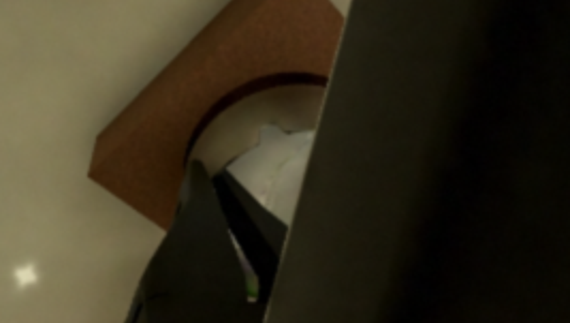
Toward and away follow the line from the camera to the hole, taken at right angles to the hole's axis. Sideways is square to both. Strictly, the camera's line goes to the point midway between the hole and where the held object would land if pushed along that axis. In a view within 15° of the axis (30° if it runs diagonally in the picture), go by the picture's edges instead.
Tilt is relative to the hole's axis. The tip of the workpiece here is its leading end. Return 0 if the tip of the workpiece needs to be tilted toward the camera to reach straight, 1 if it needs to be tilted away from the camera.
1

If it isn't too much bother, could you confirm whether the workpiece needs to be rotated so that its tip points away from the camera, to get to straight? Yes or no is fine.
Yes

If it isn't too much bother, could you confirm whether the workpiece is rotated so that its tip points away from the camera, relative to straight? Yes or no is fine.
No
